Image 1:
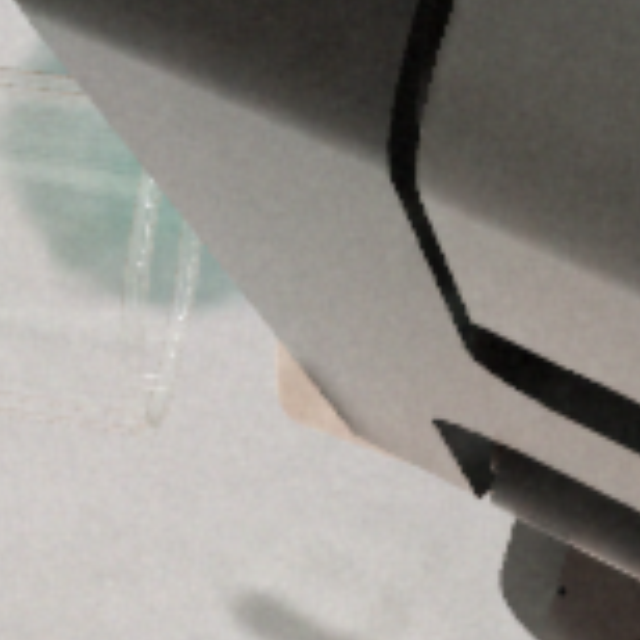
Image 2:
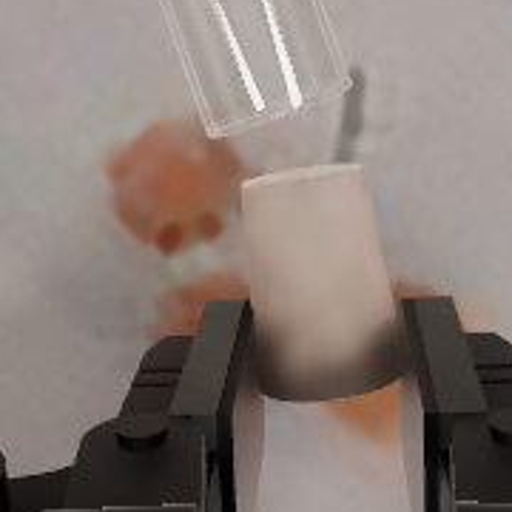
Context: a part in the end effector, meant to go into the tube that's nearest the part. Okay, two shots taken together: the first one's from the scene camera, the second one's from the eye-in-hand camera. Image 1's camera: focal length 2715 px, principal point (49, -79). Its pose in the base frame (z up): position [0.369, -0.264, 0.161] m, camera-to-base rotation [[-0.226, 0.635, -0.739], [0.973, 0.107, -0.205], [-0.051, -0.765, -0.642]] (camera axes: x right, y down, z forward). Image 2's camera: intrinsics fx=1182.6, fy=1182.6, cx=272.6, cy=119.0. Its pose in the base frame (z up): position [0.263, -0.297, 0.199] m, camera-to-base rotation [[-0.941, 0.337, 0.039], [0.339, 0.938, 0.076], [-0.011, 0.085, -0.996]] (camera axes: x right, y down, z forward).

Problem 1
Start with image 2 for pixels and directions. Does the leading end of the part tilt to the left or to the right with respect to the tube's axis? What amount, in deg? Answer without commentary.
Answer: right, 11°
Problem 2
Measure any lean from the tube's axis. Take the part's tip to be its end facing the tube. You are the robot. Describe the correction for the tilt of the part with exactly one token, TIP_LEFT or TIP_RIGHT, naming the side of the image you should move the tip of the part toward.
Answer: TIP_LEFT
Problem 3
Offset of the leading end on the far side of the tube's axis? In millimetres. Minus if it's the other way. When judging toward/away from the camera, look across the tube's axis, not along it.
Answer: -0.5
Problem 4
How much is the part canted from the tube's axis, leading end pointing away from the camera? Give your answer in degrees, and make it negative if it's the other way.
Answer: 1
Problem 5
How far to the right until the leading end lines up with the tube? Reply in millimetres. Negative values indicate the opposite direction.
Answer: 0.1
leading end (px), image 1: (321, 278)
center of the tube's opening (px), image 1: (175, 262)
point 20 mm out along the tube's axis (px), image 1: (535, 311)
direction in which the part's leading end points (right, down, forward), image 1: [-0.91, -0.21, 0.36]
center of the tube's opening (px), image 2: (280, 112)
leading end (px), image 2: (301, 173)
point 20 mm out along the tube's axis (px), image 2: (333, 257)
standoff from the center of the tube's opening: 8.3 mm
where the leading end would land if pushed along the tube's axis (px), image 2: (279, 112)
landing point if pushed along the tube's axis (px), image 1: (174, 258)
